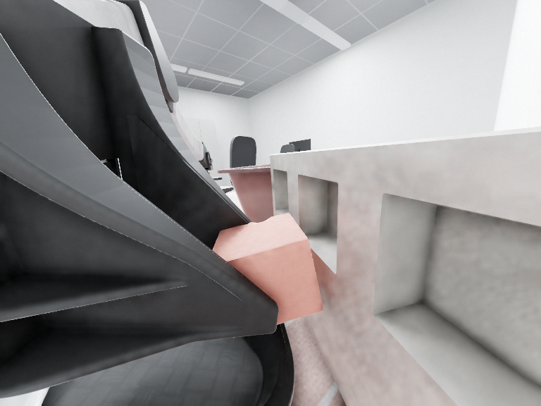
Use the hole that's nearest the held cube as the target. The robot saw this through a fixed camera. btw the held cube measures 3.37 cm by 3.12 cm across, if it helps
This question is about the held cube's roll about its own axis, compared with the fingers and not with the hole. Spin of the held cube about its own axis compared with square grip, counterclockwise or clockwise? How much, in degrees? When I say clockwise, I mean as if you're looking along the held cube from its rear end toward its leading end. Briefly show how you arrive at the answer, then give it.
Across its leading end, its midline runs from (297, 222) to (310, 283)
Square in the fingers, that would run from (298, 223) to (309, 281)
So it's rolled about 5° counterclockwise
Final answer: counterclockwise, 5°
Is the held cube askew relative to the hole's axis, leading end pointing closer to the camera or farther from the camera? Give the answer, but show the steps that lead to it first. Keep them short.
If it were straight, the held cube would be seen about 71° from end-on
It's seen about 82° from end-on
Its rear end leans 82 - 71 = 11° farther from the camera, so its leading end points closer to the camera
Final answer: closer
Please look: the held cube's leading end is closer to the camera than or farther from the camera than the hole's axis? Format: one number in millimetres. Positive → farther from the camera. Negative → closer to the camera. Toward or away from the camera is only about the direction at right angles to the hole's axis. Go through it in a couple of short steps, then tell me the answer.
Leading end at (304, 254), hole at (313, 216)
Gap along the axis ≈ 4.6 mm
Pushed straight in, it lands at (313, 252)
Its miss has a component of 7.1 px farther from the camera
Scale that way ≈ 0.9 px/mm
Offset = 7.1 / 0.9 = 7.9 mm
Final answer: +7.9
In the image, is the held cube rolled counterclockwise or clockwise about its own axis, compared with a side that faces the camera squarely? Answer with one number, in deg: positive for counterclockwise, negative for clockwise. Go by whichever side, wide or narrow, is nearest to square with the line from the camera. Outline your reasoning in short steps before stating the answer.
Across its leading end, its midline runs from (297, 222) to (310, 283)
Square to the camera, that would run from (294, 220) to (316, 291)
So it's rolled about 32° clockwise
Final answer: -32
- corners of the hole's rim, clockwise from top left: (297, 173), (338, 182), (336, 275), (299, 235)
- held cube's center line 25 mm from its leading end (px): (250, 269)
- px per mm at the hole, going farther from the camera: 1.0
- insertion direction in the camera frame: [0.97, -0.12, 0.19]
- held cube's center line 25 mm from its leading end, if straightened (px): (248, 264)
